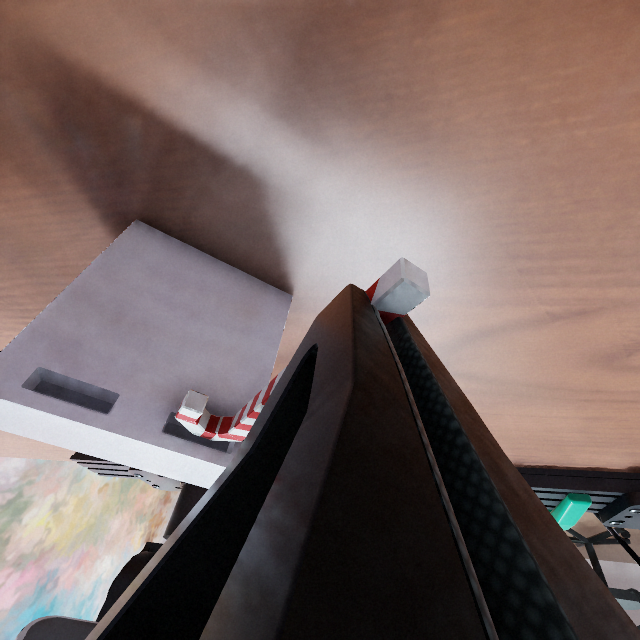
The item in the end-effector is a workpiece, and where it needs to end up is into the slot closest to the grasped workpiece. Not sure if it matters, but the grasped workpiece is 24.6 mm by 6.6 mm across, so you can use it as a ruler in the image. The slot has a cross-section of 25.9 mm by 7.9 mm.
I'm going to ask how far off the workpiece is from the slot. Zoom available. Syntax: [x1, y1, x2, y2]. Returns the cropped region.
[80, 250, 300, 470]
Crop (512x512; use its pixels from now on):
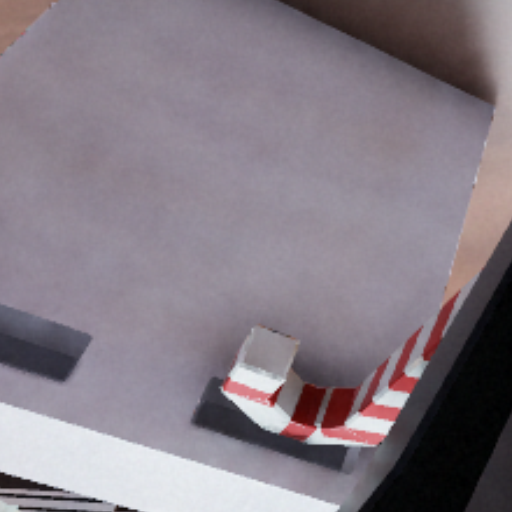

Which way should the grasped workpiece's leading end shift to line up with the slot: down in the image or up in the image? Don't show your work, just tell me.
Down

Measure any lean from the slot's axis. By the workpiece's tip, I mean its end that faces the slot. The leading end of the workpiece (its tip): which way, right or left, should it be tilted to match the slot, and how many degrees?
Right, 3°

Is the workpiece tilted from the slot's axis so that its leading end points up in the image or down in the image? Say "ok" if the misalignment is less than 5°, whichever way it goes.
ok

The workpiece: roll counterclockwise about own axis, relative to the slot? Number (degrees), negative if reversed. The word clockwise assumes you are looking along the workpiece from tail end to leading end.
0
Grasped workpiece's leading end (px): (291, 416)
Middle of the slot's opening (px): (282, 426)
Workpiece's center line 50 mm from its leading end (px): (421, 281)
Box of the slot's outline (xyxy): [188, 375, 366, 475]
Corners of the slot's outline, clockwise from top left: (211, 375), (366, 428), (351, 475), (188, 423)
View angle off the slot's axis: 21°
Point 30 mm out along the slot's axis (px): (336, 351)
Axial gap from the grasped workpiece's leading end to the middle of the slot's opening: 1 mm
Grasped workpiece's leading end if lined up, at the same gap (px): (283, 424)
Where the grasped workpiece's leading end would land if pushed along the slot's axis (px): (290, 418)
